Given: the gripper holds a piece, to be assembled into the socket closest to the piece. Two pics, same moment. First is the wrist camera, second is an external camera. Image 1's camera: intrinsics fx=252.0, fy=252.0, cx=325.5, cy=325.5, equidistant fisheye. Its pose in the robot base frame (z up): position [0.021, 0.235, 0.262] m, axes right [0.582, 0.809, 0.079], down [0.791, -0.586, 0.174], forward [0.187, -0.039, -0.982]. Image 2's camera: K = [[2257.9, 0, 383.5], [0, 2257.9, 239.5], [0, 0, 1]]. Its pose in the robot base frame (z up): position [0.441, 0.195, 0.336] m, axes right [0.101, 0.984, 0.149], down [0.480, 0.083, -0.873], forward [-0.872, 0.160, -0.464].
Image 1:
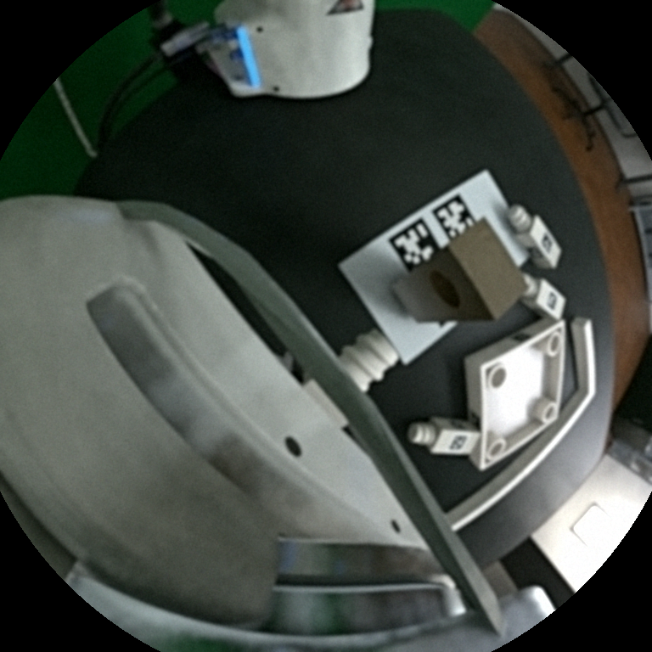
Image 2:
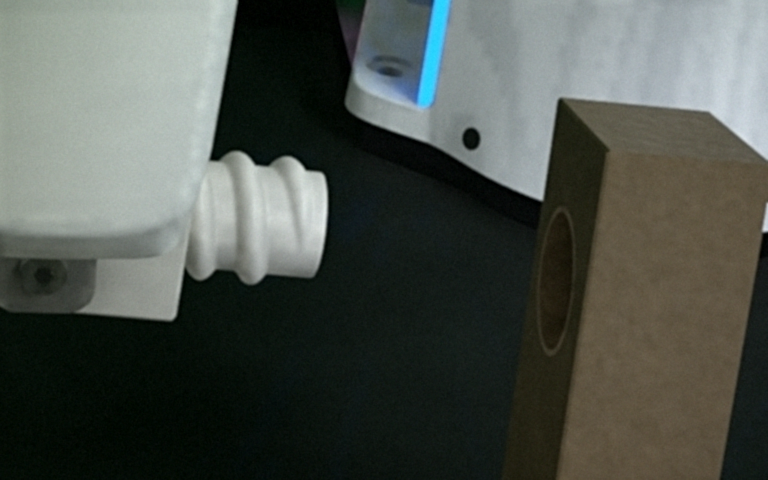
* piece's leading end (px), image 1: [386, 343]
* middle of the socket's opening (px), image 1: [444, 289]
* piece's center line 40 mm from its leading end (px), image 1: [326, 391]
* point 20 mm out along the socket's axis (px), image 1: [419, 309]
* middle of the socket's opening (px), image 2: [555, 280]
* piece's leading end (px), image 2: [316, 225]
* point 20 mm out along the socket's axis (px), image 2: [453, 272]
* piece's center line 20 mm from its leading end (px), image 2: [210, 214]
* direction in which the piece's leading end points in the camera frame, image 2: [0.97, 0.09, 0.21]
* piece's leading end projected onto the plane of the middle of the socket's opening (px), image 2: [564, 246]
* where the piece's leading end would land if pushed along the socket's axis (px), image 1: [452, 291]

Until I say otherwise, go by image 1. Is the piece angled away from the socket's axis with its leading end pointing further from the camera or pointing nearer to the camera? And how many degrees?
further, 1°

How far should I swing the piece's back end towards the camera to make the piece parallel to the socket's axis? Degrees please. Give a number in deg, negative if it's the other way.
-1

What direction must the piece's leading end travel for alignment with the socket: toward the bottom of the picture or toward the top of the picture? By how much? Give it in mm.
up, 3.6 mm

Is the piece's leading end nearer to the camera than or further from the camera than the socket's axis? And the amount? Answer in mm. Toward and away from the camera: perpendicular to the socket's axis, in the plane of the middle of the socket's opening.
nearer, 7.2 mm

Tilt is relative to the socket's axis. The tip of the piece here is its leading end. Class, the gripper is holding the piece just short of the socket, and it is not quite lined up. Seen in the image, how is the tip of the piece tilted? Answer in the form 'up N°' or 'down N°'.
up 3°

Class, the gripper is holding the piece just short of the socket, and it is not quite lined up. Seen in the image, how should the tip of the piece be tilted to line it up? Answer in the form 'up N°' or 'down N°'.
down 3°
